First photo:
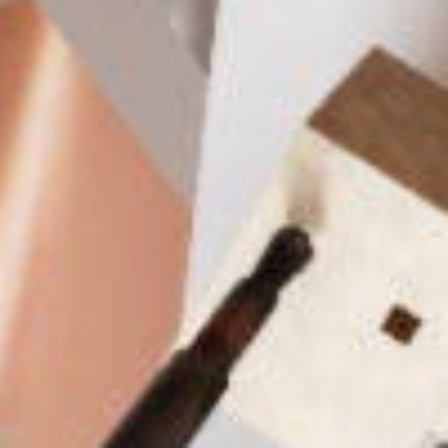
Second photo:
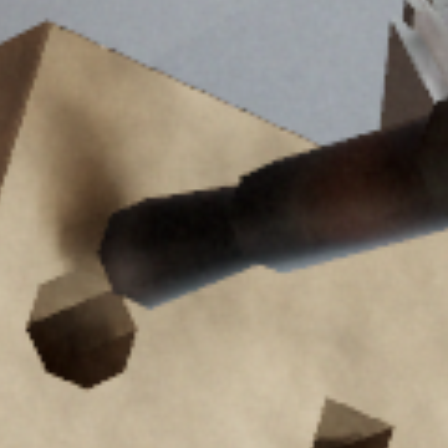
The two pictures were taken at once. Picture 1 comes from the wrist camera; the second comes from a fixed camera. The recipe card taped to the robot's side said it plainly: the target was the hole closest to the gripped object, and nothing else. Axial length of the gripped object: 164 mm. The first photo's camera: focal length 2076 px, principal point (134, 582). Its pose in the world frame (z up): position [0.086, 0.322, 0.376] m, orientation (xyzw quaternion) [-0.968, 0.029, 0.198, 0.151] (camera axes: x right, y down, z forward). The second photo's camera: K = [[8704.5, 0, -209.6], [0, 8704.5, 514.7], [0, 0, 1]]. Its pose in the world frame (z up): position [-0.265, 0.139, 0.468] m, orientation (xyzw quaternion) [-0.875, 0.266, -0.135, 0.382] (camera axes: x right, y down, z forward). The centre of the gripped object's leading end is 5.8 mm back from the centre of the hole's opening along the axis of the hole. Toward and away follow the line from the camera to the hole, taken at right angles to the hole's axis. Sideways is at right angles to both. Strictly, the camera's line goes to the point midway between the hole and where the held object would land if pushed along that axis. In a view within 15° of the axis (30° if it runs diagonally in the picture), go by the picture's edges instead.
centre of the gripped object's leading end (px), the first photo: (293, 244)
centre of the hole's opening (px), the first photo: (288, 253)
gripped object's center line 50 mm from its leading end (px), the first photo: (190, 386)
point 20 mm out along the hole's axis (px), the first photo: (256, 295)
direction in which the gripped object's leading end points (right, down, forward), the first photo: [0.32, -0.49, 0.81]
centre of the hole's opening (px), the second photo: (81, 328)
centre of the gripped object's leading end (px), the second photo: (140, 256)
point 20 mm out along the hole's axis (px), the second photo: (224, 268)
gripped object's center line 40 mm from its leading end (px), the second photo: (429, 174)
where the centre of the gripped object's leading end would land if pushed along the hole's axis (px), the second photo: (100, 273)
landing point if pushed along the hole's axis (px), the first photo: (302, 233)
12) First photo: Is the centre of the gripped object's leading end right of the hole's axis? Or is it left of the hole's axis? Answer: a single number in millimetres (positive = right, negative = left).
+2.0
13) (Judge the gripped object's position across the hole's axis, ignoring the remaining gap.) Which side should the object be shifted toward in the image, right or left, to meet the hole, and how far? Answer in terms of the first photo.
Left, 2.0 mm
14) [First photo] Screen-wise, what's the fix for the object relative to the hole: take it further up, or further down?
Take it further down on the screen.
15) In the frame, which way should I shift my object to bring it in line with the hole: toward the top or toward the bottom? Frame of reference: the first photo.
bottom
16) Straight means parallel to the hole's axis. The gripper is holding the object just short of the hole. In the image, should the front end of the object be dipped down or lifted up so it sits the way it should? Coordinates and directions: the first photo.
down
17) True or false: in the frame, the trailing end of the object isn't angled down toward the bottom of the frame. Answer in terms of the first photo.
False
